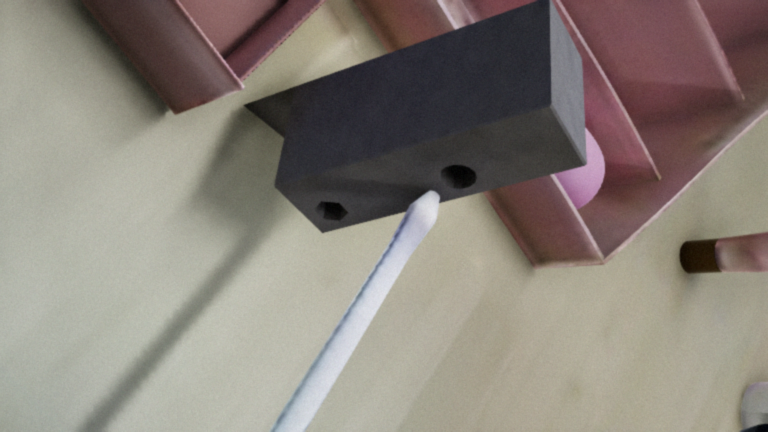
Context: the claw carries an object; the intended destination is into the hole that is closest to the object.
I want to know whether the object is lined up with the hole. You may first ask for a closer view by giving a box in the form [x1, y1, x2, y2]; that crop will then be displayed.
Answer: [360, 170, 520, 330]
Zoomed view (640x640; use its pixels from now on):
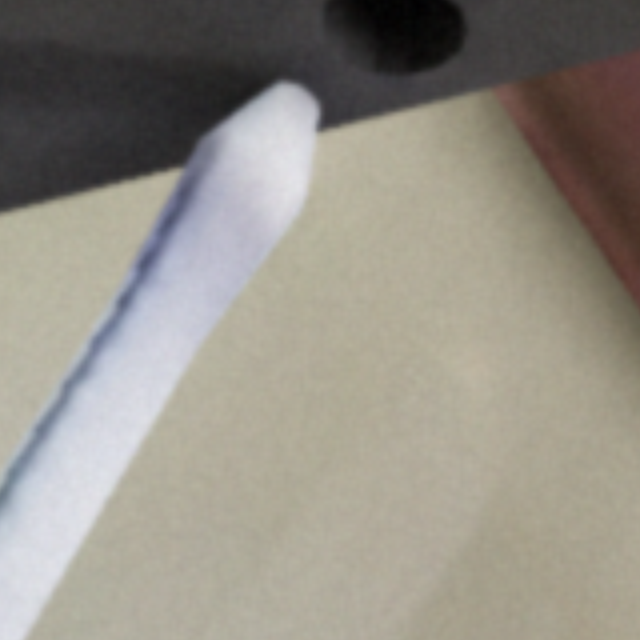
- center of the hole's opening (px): (391, 28)
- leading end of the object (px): (294, 101)
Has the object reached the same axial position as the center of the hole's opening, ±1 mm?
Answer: yes
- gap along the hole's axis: 0.07 cm
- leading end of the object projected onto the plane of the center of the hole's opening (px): (295, 94)
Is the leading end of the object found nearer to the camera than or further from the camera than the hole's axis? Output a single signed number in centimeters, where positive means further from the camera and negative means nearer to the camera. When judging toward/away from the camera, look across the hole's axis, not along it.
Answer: 0.85
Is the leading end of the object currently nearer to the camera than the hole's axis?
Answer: no
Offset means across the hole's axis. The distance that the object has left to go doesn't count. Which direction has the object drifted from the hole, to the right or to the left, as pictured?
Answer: It has drifted to the left.
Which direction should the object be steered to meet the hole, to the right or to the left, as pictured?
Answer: It should be steered to the right.
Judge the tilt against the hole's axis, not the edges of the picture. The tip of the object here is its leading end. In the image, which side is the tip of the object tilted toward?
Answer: Right
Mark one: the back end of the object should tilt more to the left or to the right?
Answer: right
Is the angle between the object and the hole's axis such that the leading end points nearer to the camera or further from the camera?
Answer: further
